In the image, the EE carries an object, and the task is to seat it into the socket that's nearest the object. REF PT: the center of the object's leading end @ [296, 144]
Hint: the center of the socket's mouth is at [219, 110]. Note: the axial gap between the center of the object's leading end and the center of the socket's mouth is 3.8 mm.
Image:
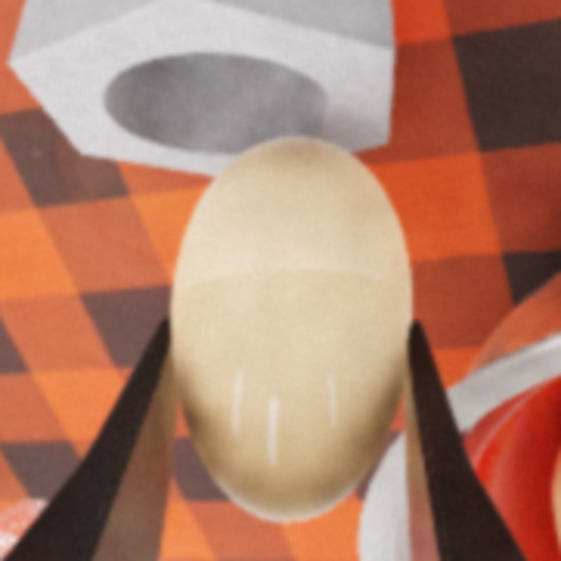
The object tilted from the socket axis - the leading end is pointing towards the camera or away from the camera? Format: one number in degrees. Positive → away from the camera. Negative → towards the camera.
-1
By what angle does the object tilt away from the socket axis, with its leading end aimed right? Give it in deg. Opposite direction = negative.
0
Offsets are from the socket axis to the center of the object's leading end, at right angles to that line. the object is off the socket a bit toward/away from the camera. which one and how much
away, 7.8 mm
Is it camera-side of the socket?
No.
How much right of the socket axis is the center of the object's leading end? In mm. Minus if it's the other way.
16.3
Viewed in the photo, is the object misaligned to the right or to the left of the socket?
Right
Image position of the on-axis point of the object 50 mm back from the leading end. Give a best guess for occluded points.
[291, 414]
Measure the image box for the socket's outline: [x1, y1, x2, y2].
[103, 52, 331, 154]
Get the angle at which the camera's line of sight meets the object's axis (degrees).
67 deg
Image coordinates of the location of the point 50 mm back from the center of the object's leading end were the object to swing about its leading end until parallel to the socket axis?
[291, 413]
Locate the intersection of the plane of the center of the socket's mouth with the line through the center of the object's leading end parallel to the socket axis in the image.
[296, 128]
